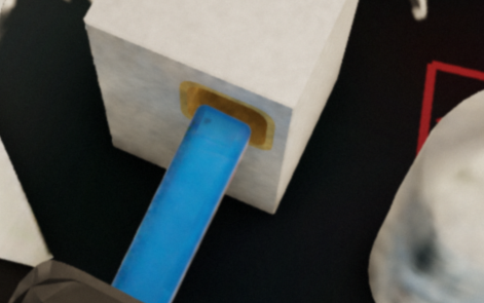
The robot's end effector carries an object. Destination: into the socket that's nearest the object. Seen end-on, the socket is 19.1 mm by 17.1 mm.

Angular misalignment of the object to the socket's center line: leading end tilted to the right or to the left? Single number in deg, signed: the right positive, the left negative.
0

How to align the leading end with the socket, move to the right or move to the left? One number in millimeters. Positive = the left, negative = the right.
0.2

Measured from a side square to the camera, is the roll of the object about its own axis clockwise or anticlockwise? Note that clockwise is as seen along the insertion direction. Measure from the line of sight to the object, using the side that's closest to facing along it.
Anticlockwise

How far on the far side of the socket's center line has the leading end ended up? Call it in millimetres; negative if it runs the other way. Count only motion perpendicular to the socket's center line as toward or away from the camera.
0.1

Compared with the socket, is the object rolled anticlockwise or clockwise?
Clockwise

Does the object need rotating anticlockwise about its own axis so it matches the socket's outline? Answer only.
Yes

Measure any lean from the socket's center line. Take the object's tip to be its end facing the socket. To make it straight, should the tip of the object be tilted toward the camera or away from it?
The tip should be tilted 6° toward the camera.

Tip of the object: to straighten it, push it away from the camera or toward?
Toward

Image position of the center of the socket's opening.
(226, 116)

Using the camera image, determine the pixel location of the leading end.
(225, 121)

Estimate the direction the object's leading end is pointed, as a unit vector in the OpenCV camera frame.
[0.40, -0.84, 0.38]

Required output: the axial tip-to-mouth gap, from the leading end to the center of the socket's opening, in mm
1.1 mm

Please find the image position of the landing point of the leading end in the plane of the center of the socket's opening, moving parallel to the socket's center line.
(227, 116)

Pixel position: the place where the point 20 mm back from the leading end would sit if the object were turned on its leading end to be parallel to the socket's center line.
(186, 198)

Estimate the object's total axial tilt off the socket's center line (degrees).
6 degrees
